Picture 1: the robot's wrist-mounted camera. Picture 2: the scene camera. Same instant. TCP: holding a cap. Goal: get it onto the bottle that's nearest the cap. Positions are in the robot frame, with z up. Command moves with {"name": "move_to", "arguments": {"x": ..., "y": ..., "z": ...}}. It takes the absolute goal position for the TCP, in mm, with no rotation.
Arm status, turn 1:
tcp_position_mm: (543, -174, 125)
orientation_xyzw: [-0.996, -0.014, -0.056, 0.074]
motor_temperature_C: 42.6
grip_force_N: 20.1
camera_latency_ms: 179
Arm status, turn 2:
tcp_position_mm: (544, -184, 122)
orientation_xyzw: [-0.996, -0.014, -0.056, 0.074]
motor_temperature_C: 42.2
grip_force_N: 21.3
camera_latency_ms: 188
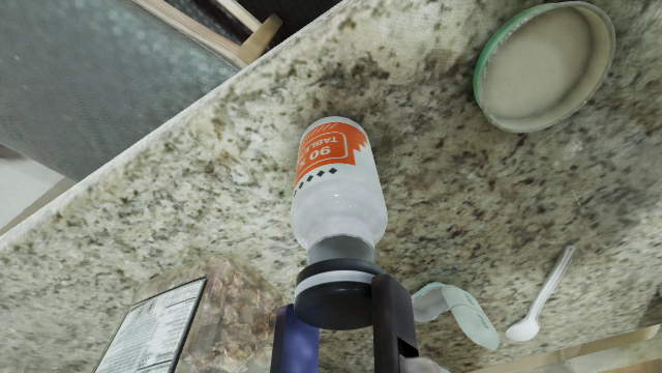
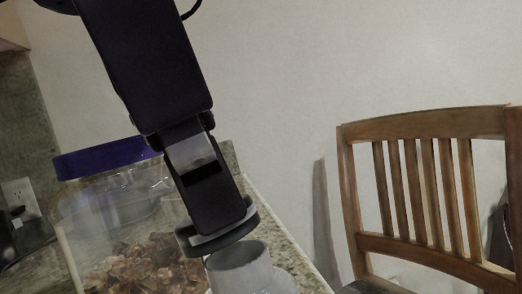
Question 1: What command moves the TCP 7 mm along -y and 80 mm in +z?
{"name": "move_to", "arguments": {"x": 544, "y": -191, "z": 202}}
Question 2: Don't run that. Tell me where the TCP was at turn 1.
(543, -174, 125)
